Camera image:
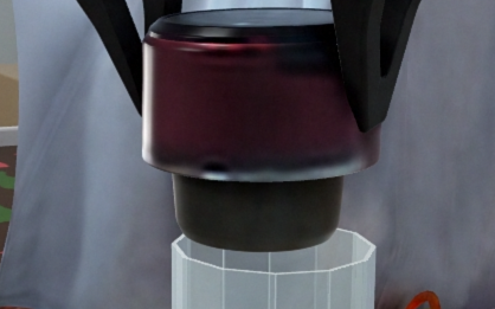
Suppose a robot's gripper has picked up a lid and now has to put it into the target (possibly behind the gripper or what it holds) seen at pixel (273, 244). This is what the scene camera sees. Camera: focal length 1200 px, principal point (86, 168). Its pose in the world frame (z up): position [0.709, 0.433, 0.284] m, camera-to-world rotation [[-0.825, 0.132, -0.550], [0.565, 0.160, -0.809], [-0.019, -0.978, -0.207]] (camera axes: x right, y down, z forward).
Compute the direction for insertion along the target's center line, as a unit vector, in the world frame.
[0.00, 0.00, -1.00]

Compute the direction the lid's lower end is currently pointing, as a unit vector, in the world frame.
[0.00, -0.01, -1.00]

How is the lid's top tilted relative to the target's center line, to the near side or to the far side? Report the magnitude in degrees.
0°

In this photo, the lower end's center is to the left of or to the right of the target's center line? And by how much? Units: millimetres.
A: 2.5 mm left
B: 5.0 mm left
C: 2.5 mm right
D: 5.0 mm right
B

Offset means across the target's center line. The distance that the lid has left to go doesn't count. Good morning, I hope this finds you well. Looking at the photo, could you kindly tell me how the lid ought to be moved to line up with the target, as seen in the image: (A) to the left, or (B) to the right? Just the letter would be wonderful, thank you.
B

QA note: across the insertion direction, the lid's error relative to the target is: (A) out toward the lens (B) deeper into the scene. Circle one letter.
A

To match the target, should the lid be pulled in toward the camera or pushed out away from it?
Pushed out

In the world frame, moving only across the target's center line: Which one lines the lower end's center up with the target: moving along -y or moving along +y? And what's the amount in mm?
-y, 2.1 mm

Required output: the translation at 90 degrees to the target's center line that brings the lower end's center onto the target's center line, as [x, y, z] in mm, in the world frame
[-8.8, -2.1, 0.0]
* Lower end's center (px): (256, 232)
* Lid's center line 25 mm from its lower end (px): (257, 151)
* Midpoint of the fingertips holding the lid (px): (257, 120)
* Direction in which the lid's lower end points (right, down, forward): [0.02, 0.98, 0.21]
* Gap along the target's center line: 5.8 mm
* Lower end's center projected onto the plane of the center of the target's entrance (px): (256, 251)
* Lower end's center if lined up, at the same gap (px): (273, 226)
